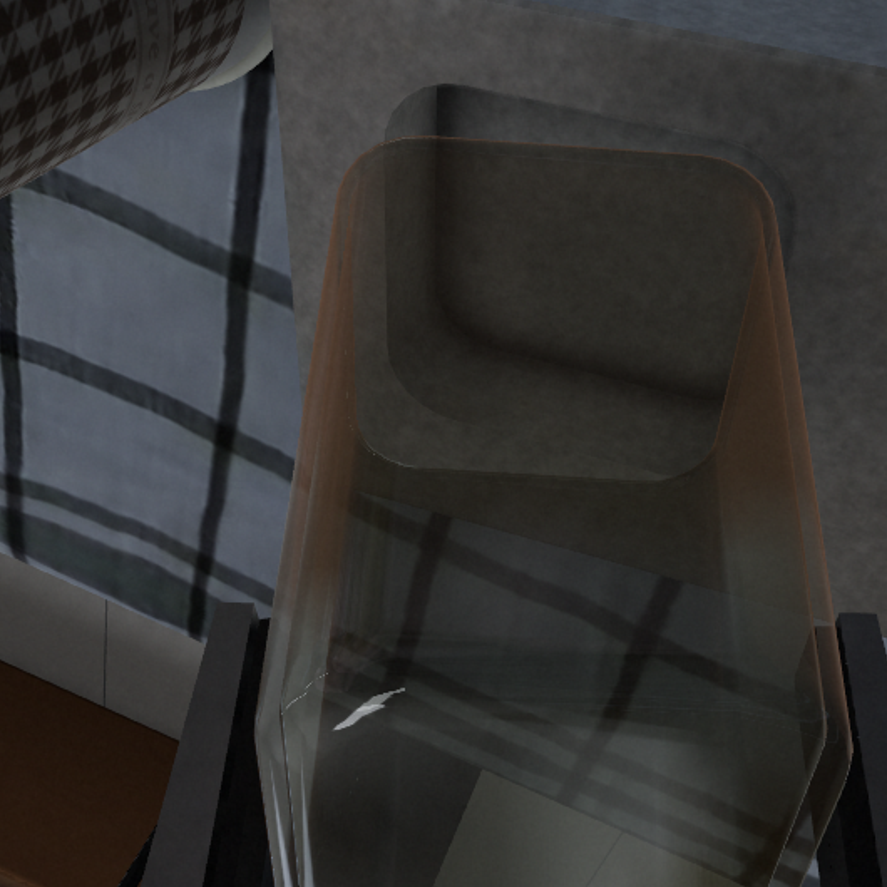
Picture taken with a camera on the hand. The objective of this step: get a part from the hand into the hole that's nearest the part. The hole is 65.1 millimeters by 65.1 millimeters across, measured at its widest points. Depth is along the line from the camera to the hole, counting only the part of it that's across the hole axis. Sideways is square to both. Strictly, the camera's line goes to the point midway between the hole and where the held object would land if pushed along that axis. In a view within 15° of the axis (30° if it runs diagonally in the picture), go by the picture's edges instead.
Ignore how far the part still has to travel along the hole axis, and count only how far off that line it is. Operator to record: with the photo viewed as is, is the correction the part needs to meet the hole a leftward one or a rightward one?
Rightward
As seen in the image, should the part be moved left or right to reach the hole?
Right
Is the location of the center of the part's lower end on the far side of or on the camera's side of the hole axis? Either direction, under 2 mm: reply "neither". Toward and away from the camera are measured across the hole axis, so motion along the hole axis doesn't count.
neither
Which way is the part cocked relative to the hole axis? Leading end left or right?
left
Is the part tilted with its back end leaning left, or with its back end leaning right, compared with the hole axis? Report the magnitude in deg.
right, 16°
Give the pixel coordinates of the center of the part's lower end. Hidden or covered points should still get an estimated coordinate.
(545, 330)
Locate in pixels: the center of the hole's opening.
(570, 297)
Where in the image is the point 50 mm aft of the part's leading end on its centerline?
(544, 564)
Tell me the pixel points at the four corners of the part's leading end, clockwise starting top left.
(332, 126), (793, 158), (714, 491), (346, 468)
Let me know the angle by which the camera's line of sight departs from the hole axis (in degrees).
37°
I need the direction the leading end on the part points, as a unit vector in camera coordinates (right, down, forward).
[0.02, -0.68, 0.74]
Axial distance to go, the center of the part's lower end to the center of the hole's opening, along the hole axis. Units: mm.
11.6 mm
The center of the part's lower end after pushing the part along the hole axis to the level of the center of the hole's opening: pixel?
(567, 290)
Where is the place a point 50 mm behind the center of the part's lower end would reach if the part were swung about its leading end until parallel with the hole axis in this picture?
(428, 546)
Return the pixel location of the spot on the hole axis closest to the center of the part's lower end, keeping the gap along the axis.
(549, 336)
